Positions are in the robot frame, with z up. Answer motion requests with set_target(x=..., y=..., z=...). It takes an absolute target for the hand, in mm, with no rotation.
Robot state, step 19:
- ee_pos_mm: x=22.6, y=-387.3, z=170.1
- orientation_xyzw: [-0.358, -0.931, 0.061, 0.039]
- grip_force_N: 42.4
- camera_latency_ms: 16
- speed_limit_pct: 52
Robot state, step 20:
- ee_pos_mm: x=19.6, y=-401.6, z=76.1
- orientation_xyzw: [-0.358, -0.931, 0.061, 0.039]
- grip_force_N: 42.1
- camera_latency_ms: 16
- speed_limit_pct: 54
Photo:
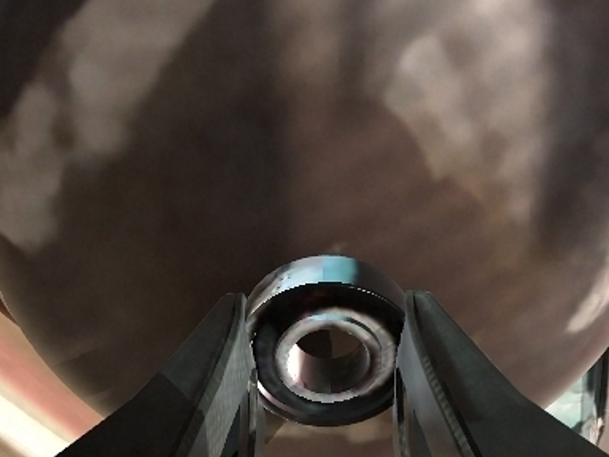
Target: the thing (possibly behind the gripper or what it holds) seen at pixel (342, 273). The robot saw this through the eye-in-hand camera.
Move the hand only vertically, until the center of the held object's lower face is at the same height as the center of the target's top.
set_target(x=19.6, y=-401.6, z=57.8)
